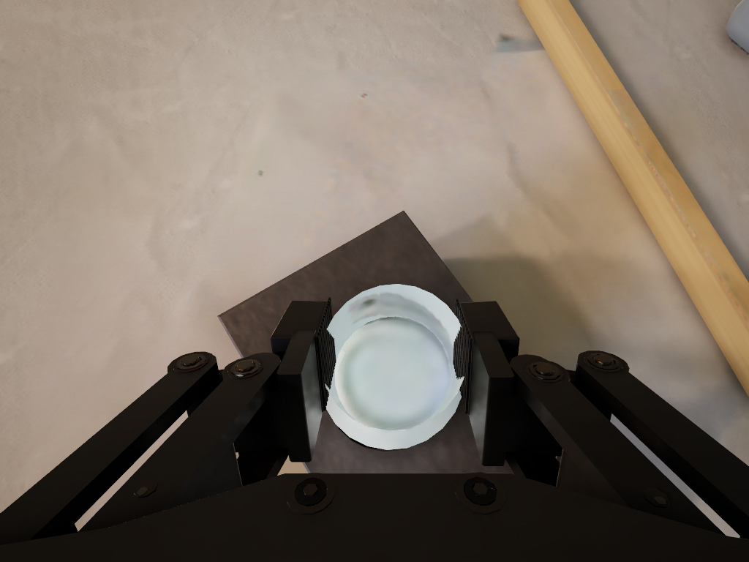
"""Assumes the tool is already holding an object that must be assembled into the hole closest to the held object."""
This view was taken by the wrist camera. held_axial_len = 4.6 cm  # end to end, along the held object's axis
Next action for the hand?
Swing the object's back end 8 degrees right, pivoting on its leading end. Then guide it straight in.
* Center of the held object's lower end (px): (390, 381)
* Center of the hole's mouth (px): (388, 382)
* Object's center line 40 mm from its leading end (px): (391, 360)
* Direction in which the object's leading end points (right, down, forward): [0.04, 0.34, 0.94]
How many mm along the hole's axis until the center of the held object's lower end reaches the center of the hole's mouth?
Can't tell exactly when looking along the axis: probably 0 to 14 mm. A side view would help.
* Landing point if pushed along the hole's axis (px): (389, 382)
